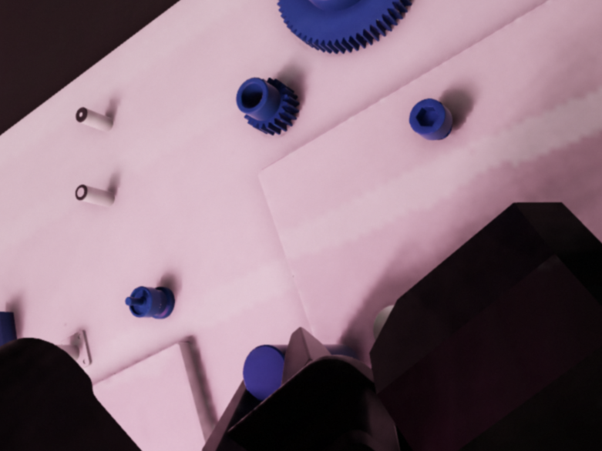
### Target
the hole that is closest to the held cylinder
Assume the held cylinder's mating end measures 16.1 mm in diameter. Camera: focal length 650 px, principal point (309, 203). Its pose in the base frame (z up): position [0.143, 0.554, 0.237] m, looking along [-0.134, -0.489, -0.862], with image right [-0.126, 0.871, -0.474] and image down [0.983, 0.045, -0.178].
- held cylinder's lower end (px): (341, 367)
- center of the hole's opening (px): (395, 329)
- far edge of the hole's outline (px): (373, 330)
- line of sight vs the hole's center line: 21 degrees
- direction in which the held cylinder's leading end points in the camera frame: [0.49, 0.18, 0.85]
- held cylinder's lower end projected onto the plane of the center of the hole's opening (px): (345, 366)

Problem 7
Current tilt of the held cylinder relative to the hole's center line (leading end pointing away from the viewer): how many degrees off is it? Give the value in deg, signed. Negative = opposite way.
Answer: -1

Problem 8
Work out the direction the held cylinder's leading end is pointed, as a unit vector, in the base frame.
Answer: [0.00, 0.02, -1.00]

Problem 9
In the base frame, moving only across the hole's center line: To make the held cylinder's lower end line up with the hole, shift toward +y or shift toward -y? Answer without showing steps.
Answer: +y

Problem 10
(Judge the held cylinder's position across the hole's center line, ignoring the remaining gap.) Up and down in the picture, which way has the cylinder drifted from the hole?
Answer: Down

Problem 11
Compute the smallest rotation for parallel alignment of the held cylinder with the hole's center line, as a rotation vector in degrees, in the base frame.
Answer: [-1, 0, 0]

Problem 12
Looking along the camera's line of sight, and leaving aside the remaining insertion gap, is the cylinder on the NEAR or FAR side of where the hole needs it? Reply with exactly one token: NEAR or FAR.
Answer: FAR
